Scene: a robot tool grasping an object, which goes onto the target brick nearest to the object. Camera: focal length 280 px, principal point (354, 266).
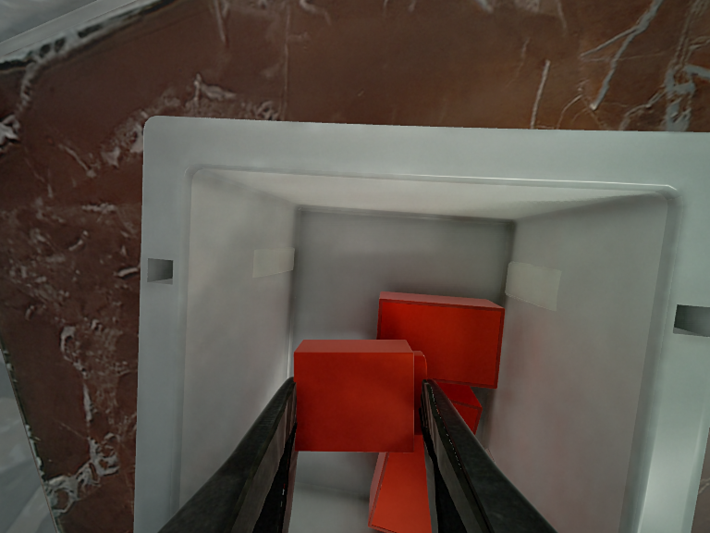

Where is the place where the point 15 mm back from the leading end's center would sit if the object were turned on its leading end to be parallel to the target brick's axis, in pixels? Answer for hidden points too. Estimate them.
(349, 403)
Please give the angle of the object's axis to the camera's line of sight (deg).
23°
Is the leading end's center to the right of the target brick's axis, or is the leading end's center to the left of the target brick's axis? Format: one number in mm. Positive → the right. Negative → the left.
-33
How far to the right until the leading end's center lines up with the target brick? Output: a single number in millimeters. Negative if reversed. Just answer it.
33
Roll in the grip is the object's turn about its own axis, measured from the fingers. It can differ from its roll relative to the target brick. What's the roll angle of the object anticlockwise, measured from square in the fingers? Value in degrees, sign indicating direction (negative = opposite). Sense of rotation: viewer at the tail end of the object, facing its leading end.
-1
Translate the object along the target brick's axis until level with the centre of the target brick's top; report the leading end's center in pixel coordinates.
(357, 369)
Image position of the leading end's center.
(354, 381)
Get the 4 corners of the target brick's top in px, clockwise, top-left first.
(378, 297), (506, 307), (498, 389), (373, 376)
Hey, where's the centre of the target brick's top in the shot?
(437, 343)
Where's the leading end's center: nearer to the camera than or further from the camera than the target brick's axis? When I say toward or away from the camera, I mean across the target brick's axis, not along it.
Further
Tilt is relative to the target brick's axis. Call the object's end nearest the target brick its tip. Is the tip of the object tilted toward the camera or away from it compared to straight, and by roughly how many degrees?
Away from the camera, 3°
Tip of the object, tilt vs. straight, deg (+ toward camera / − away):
-3°
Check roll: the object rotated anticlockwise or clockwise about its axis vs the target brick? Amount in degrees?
Anticlockwise, 4°
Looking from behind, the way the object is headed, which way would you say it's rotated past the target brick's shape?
Counterclockwise.
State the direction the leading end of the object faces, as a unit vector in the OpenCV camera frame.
[0.03, -0.01, 1.00]
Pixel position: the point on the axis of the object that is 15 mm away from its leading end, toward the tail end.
(353, 401)
